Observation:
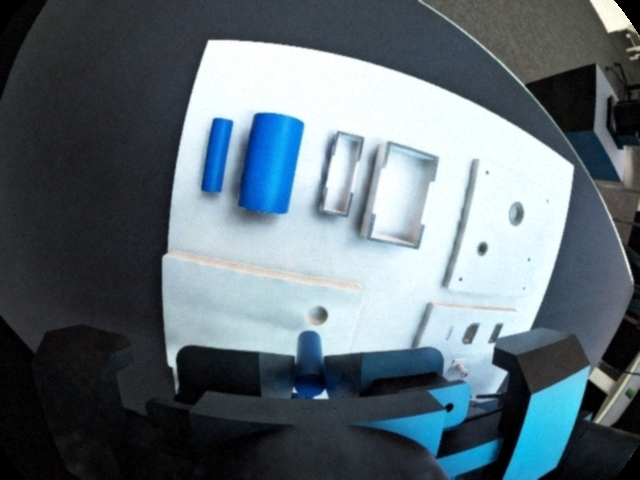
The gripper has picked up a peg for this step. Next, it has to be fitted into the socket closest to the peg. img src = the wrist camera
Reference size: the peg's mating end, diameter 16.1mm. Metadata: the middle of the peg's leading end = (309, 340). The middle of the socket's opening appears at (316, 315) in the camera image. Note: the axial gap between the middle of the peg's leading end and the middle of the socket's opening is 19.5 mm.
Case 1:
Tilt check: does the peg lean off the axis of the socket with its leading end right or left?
right
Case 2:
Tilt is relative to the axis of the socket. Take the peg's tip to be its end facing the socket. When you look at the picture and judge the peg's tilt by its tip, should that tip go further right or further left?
The tip should go further left.
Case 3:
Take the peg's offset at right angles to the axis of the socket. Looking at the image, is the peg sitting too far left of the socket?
Yes
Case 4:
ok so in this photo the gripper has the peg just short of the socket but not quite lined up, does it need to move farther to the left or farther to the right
farther to the right
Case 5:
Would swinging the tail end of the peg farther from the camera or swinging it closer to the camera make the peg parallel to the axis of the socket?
farther
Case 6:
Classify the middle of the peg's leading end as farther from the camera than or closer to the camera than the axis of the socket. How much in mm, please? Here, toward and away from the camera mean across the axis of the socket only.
farther, 8 mm
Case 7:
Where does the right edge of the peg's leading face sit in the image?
(321, 339)
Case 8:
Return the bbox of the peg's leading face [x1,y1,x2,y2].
[297, 330, 321, 350]
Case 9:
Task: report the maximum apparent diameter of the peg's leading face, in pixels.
24 px
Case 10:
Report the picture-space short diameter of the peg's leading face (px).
20 px
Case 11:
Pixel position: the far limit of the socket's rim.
(317, 325)
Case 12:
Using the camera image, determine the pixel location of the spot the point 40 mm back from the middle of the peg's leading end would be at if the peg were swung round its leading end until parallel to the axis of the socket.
(312, 380)
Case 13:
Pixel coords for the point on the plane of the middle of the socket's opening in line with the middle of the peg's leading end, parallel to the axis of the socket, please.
(308, 325)
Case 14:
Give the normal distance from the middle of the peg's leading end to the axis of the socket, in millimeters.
10 mm
